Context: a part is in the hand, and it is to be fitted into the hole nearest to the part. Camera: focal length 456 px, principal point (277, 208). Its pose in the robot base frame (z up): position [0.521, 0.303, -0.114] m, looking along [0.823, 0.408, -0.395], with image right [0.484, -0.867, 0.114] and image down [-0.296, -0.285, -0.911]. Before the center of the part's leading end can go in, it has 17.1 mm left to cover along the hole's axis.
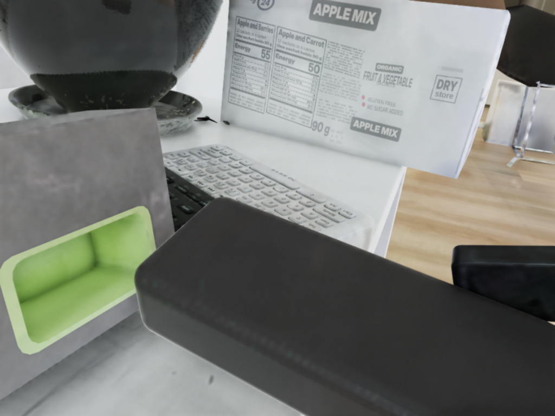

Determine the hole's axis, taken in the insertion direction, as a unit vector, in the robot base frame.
[0.00, 0.98, -0.22]
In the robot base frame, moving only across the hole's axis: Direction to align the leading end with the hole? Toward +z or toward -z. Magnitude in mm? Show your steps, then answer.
Move toward the bottom of the picture ≈ 10.3 mm, along [-0.52, -0.19, -0.84]
Move away from the viewer ≈ -16.3 mm, along [0.86, -0.11, -0.50]
z: 10.3 × -0.84 + -16.3 × -0.5 = -0.5 mm
Answer: 0.5 mm -z
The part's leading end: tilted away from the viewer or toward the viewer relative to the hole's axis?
Toward
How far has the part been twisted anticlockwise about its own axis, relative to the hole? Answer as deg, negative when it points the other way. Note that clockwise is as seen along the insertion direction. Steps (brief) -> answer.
Across its leading end, its midline runs from (133, 295) to (215, 218)
Matched to the hole, that would run from (132, 281) to (215, 230)
So it's rolled about 15° anticlockwise
Answer: +15
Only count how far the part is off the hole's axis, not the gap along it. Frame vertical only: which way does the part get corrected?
Toward the bottom
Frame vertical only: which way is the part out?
Toward the top
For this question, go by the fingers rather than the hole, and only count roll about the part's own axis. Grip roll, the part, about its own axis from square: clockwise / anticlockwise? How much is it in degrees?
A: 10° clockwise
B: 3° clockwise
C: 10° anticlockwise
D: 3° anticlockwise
B
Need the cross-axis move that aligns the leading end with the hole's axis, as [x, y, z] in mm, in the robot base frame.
[-19.3, -0.1, -0.5]
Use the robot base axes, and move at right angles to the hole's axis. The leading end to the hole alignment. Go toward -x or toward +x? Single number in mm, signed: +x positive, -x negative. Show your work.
Move toward the bottom of the picture ≈ 10.3 mm, along [-0.52, -0.19, -0.84]
Move away from the viewer ≈ -16.3 mm, along [0.86, -0.11, -0.50]
x: 10.3 × -0.52 + -16.3 × 0.86 = -19.4 mm
Answer: -19.4
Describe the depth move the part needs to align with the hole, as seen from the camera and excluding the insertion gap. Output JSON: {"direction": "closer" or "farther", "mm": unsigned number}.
{"direction": "closer", "mm": 16.3}
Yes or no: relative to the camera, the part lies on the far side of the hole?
Yes
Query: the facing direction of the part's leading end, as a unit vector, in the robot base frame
[-0.04, 1.00, 0.07]
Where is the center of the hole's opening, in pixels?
(93, 271)
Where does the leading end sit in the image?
(178, 253)
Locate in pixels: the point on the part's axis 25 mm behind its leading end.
(246, 284)
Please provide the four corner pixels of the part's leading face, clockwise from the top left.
(128, 269), (214, 193), (216, 241), (138, 320)
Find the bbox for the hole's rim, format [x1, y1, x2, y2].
[8, 209, 153, 349]
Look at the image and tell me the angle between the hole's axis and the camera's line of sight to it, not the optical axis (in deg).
41
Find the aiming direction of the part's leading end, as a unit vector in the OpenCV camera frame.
[-0.88, -0.34, 0.34]
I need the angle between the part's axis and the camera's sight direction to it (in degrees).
61
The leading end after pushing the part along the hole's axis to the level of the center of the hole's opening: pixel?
(139, 246)
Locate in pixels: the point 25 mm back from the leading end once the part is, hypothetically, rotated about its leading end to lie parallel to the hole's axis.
(244, 264)
